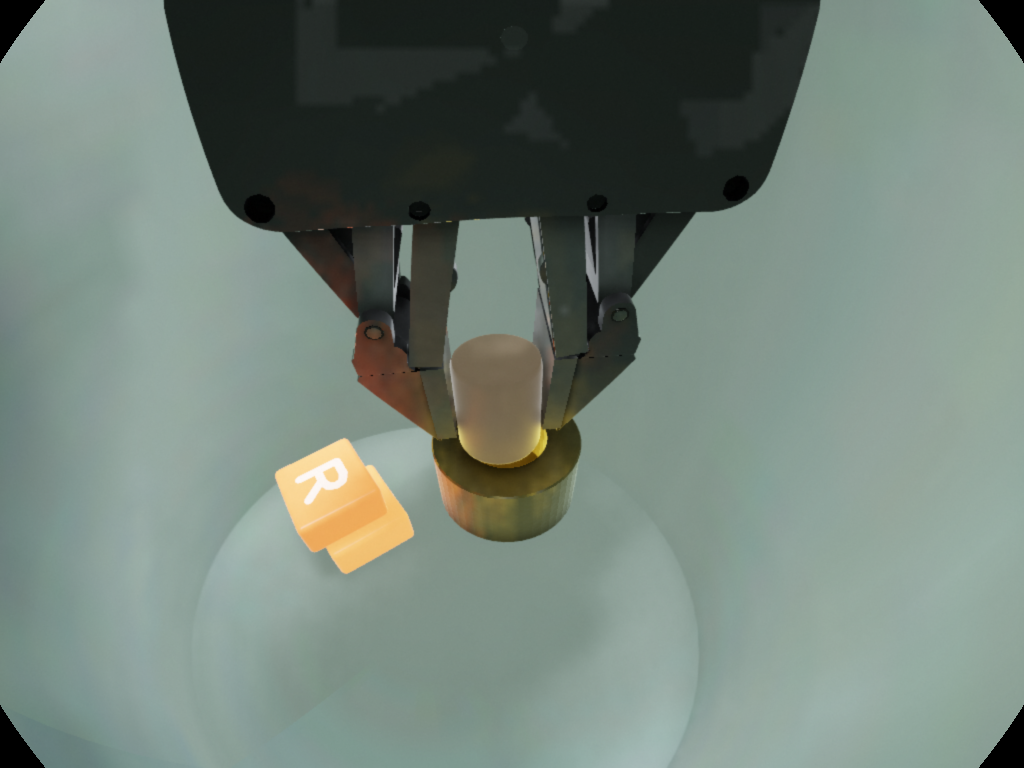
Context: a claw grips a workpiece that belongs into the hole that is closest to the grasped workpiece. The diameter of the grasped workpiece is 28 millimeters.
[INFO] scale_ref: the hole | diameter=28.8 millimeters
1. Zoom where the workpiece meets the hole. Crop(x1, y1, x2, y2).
crop(410, 330, 590, 510)
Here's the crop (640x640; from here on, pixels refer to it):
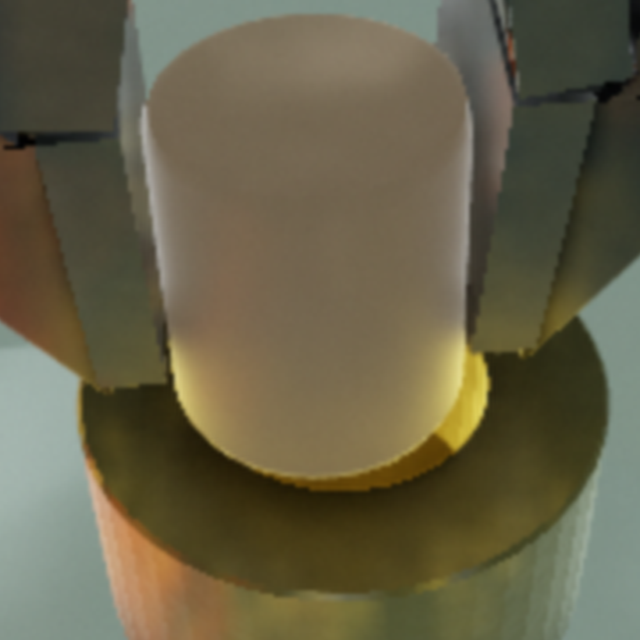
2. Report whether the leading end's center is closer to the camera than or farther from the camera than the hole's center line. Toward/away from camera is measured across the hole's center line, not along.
closer
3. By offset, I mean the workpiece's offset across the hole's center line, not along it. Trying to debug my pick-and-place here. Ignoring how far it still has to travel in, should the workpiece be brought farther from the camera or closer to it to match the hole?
Farther
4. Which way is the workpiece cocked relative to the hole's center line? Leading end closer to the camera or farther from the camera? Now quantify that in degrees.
closer, 0.3 degrees
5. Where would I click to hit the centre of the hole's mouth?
(342, 379)
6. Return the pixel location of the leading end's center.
(319, 378)
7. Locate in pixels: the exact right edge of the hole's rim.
(487, 375)
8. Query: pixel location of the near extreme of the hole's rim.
(346, 491)
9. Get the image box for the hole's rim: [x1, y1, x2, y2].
[198, 282, 486, 490]
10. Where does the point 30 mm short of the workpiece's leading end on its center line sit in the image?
(308, 129)
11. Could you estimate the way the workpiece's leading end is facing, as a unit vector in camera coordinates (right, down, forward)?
[0.01, 0.78, 0.62]
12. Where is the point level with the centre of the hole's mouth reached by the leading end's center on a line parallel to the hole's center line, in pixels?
(319, 389)
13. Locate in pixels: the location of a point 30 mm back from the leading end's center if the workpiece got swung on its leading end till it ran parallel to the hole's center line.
(312, 130)
